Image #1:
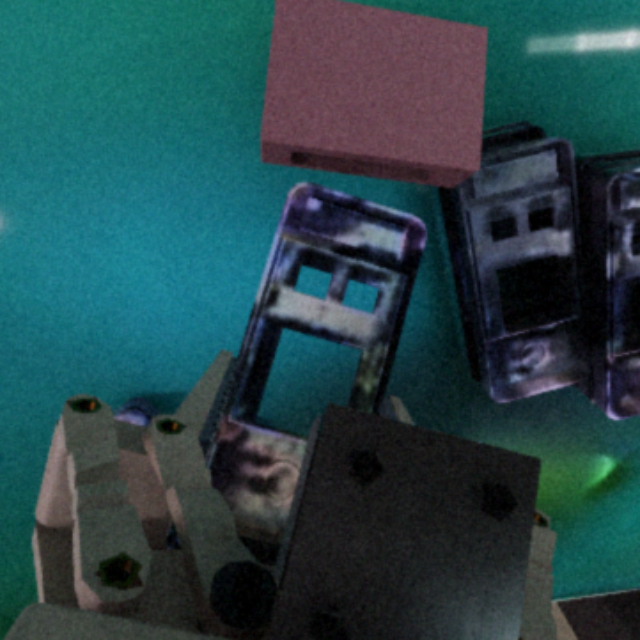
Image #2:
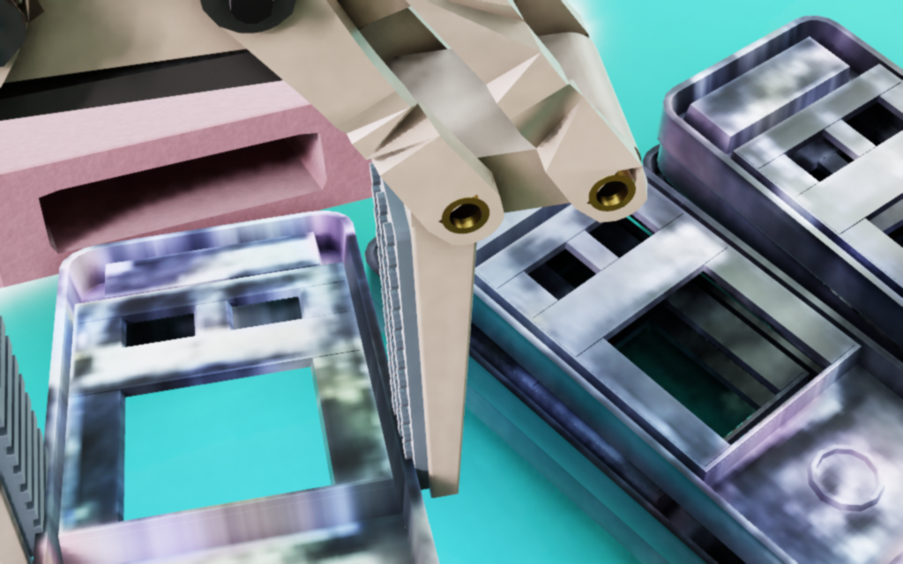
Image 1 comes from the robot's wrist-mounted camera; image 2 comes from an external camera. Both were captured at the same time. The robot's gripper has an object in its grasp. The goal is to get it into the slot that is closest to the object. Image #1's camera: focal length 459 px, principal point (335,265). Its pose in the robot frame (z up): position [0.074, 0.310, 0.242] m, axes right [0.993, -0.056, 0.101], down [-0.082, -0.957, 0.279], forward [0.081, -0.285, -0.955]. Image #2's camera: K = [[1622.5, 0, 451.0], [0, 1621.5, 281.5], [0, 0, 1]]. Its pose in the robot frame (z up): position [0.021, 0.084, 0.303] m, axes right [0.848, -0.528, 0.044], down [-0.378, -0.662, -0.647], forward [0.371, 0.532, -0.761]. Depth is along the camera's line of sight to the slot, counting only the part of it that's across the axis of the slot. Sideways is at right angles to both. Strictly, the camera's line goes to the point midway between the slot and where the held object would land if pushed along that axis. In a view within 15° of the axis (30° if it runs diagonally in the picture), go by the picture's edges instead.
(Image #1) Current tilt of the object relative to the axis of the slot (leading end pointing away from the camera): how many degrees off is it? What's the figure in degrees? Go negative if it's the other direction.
1
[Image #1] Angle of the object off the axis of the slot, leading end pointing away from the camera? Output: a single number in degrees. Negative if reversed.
1
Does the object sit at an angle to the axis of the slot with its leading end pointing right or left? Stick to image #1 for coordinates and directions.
right
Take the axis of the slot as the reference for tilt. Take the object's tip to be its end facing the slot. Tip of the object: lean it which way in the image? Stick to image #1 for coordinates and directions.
Left
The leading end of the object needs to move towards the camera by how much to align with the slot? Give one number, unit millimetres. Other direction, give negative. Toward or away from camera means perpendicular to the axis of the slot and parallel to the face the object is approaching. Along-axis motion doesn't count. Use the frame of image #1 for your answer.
9
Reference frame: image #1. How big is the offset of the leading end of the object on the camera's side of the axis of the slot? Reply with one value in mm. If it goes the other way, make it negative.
-9
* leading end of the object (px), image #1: (360,202)
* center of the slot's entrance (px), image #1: (365,167)
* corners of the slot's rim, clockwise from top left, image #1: (291,150), (443,171), (431,181), (290,162)
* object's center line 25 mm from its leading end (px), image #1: (343,262)
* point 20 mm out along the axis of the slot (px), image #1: (361,218)
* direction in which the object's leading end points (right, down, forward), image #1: [0.27, -0.95, 0.12]
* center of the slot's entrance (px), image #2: (187,191)
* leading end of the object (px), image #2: (210,254)
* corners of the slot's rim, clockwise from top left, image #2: (37,195), (319,129), (328,188), (52,255)
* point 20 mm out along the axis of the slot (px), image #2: (209,231)
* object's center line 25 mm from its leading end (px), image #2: (216,317)
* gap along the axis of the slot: 11 mm
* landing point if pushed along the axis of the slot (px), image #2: (198,231)
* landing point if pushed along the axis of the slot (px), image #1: (362,174)
